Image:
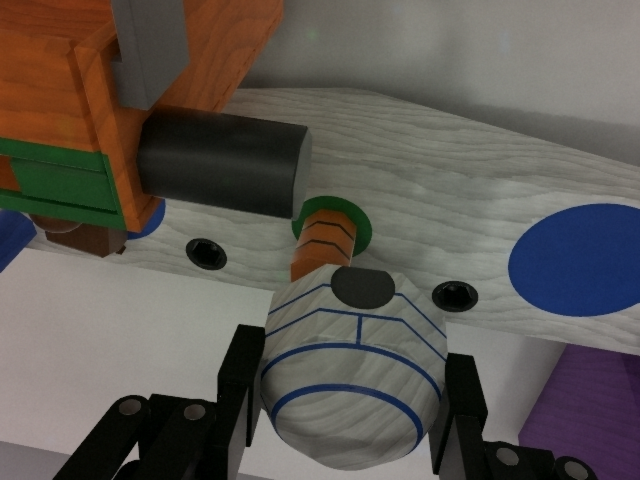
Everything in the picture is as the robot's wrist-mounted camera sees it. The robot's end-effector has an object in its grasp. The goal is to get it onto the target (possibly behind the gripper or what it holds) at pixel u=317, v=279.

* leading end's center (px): (354, 326)
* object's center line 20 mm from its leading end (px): (347, 402)
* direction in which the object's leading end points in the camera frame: [0.12, -0.65, 0.75]
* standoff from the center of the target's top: 17.3 mm
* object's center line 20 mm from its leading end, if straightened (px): (341, 401)
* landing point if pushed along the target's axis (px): (363, 274)

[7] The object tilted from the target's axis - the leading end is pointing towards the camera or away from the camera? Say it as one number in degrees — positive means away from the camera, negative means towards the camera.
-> 0

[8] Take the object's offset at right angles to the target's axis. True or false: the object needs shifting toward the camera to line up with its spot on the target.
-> False

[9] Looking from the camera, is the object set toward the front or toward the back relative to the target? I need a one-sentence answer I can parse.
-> It is set toward the front.

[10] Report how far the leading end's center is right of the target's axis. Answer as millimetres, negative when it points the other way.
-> 11.4
